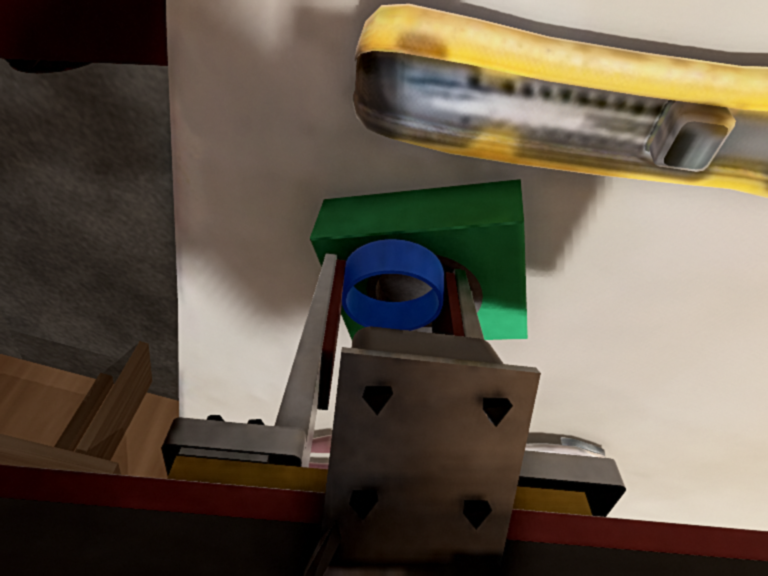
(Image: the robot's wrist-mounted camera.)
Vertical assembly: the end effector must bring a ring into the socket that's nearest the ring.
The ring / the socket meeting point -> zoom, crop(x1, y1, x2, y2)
crop(230, 160, 530, 460)
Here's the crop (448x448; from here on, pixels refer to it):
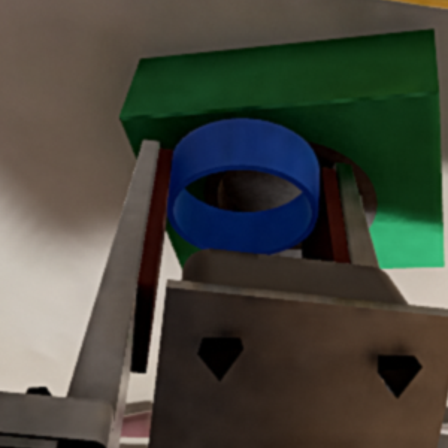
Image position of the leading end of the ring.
[243, 170]
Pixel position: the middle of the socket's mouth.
[289, 203]
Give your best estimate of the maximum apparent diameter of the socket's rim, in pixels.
145 px
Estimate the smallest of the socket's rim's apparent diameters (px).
98 px
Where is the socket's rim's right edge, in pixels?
[361, 213]
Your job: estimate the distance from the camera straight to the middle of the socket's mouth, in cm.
18.4 cm
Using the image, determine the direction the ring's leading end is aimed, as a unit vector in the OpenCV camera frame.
[0.04, -0.77, 0.63]
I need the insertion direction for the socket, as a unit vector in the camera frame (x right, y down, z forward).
[0.14, -0.72, 0.68]
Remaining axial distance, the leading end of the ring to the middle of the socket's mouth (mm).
8 mm
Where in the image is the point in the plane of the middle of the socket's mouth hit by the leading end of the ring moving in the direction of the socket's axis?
[248, 145]
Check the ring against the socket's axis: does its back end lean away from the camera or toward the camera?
away
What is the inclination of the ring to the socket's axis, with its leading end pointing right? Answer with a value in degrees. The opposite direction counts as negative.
-6.0
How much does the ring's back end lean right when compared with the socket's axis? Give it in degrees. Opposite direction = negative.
+6.0
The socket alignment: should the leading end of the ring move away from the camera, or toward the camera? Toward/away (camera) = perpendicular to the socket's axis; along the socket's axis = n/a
away
